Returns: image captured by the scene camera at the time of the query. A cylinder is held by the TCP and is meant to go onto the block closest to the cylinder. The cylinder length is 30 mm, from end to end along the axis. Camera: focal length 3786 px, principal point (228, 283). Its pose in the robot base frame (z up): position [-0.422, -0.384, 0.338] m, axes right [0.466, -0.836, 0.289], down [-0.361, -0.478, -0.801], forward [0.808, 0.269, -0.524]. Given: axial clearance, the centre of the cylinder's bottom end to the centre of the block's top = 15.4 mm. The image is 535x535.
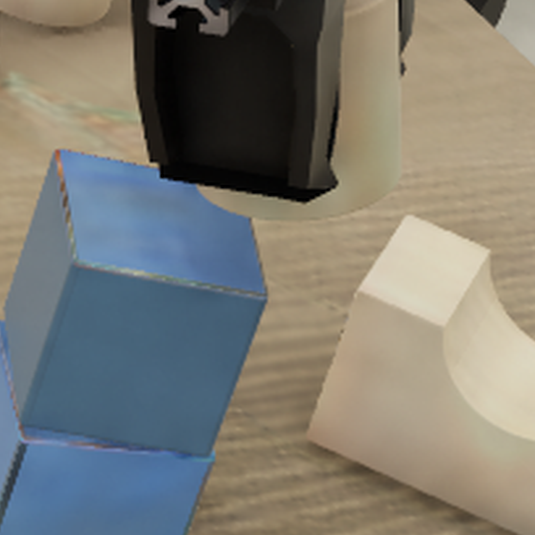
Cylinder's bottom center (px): (298, 174)
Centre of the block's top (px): (160, 220)
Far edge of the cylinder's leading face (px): (313, 128)
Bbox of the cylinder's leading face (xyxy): [193, 128, 402, 222]
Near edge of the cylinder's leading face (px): (281, 222)
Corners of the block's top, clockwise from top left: (53, 144), (246, 181), (271, 298), (70, 261)
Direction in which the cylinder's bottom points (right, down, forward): [0.05, 0.88, 0.48]
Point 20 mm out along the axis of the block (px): (200, 104)
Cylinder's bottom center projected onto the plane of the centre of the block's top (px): (265, 262)
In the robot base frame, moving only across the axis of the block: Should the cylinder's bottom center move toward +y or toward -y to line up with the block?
+y
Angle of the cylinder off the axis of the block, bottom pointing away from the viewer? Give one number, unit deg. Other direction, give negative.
-1
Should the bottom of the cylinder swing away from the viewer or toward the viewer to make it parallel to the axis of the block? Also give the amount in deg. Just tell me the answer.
1° away
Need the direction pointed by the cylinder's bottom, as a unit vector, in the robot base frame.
[0.09, -0.33, -0.94]
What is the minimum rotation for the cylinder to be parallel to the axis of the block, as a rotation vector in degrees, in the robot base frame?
[19, 5, 0]
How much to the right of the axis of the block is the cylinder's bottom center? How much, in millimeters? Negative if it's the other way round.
16.2
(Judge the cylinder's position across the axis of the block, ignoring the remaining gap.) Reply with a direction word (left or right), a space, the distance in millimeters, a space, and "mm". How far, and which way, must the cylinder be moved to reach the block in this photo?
left 16.2 mm
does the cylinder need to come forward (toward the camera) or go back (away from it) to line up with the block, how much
back, 1.3 mm
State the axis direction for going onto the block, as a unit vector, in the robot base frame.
[0.00, 0.00, -1.00]
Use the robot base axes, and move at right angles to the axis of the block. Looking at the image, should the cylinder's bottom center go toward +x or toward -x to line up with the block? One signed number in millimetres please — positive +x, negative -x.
-4.1
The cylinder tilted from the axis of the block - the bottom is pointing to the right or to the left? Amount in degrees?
20° right
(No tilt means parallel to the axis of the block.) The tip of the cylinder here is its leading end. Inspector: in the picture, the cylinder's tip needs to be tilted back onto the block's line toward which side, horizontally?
Left
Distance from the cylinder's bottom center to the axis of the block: 16.2 mm
